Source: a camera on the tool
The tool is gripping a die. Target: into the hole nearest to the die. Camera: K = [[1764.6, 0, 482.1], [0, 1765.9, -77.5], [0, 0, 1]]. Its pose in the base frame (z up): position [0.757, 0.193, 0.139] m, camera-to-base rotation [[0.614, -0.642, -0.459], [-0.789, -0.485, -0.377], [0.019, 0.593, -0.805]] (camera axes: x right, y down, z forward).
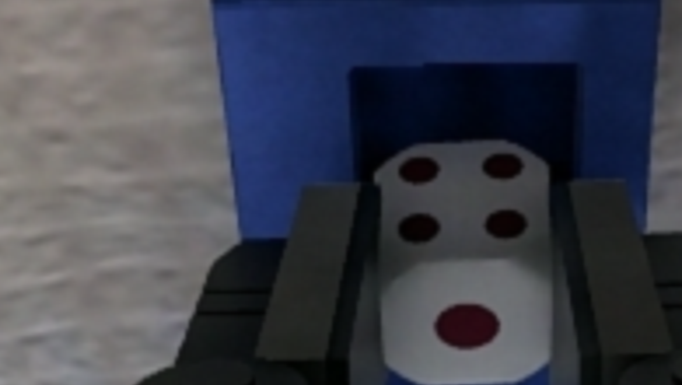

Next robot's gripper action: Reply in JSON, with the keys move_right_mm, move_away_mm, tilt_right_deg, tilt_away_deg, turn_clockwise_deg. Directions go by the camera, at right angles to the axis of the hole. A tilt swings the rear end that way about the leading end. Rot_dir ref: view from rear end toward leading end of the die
{"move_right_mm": 0.4, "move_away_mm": -5.6, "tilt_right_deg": 0, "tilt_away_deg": 3, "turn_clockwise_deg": 2}
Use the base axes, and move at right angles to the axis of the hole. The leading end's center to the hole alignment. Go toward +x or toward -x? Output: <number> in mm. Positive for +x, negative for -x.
4.6
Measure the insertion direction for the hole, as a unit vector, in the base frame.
[0.00, 0.00, -1.00]
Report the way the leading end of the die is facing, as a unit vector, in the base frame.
[-0.05, -0.03, -1.00]
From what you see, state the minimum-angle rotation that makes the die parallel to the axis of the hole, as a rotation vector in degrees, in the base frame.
[2, -3, 0]
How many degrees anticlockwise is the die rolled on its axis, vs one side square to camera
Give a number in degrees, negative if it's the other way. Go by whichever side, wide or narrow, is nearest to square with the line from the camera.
1.6
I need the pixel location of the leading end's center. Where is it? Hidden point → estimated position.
(464, 202)
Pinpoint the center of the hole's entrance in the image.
(467, 151)
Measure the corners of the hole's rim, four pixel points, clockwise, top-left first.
(346, 66), (585, 62), (579, 230), (357, 234)
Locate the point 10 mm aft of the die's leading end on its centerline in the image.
(466, 277)
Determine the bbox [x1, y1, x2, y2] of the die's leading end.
[374, 134, 549, 266]
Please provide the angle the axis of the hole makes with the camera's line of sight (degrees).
43.8
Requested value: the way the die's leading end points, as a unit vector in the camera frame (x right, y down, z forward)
[-0.03, -0.55, 0.83]
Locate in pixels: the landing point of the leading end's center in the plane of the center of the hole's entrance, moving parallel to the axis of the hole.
(464, 193)
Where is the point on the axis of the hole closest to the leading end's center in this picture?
(467, 160)
